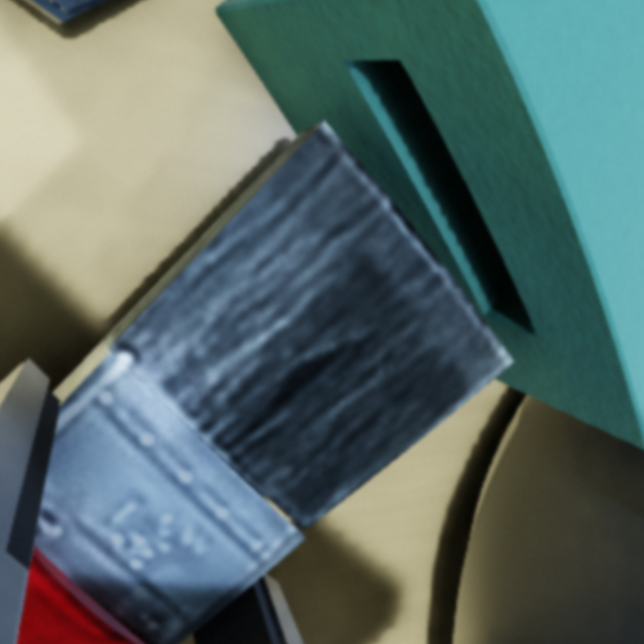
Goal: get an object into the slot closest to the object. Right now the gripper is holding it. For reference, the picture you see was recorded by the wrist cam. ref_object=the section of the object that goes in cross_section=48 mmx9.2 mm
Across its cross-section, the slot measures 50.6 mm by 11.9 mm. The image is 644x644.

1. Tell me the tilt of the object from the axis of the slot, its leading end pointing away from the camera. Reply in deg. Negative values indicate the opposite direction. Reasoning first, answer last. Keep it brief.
If it were straight, the object would be seen about 68° from end-on
It's seen about 69° from end-on
Its rear end leans 69 - 68 = 1° further from the camera, so its leading end points nearer to the camera
Final answer: -1
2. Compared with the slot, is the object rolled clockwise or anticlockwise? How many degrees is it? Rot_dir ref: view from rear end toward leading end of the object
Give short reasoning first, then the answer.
Across its leading end, its midline runs from (315, 123) to (498, 357)
Matched to the slot, that would run from (340, 121) to (470, 346)
So it's rolled about 18° anticlockwise
Final answer: 18° anticlockwise
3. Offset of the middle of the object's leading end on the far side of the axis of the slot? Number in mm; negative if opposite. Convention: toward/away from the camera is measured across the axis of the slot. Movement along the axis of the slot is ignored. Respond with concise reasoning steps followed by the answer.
Leading end at (415, 247), slot at (452, 210)
Gap along the axis ≈ 4.1 mm
Pushed straight in, it lands at (432, 229)
Its miss has a component of 27.9 px further from the camera
Scale that way ≈ 2.88 px/mm
Offset = 27.9 / 2.88 = 9.7 mm
Final answer: 9.7
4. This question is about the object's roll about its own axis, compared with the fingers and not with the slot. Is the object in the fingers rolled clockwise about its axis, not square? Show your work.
Across its leading end, its midline runs from (315, 123) to (498, 357)
Square in the fingers, that would run from (319, 122) to (493, 355)
So it's rolled about 4° anticlockwise
Final answer: no
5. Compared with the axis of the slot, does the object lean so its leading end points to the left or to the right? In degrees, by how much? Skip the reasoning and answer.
1° right
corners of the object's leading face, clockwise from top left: (304, 128), (327, 118), (515, 360), (483, 353)
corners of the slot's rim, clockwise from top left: (342, 60), (401, 59), (538, 337), (484, 315)
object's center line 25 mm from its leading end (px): (298, 366)
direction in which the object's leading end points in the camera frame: [0.72, -0.66, 0.23]
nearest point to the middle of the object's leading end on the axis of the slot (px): (434, 230)
